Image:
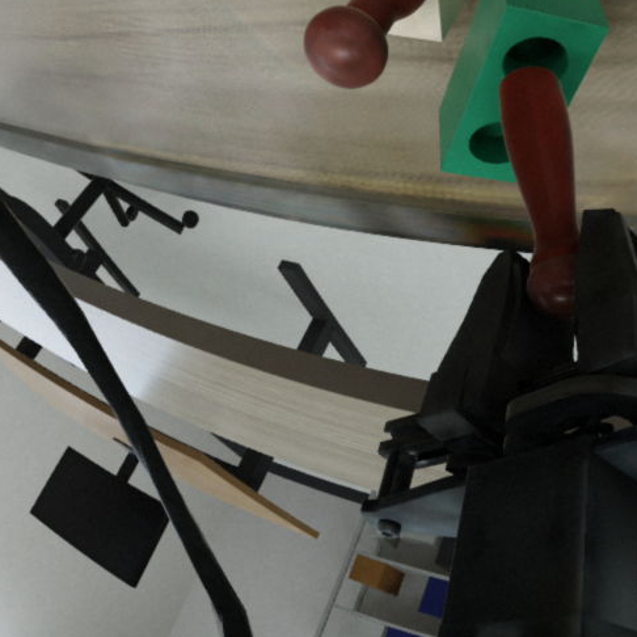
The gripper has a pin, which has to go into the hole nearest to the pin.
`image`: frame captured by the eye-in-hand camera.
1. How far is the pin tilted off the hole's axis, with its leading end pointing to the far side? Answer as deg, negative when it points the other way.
-7

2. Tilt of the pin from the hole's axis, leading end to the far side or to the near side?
near side

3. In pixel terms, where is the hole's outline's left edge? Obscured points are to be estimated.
(502, 69)

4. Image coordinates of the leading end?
(528, 85)

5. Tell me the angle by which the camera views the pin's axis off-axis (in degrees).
49°

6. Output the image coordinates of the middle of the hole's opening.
(535, 63)

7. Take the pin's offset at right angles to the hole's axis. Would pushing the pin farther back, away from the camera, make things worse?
Yes

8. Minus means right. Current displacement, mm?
3 mm

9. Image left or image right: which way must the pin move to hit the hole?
Image right

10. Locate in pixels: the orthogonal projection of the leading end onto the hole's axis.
(538, 78)

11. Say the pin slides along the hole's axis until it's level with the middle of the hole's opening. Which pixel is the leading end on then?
(526, 70)
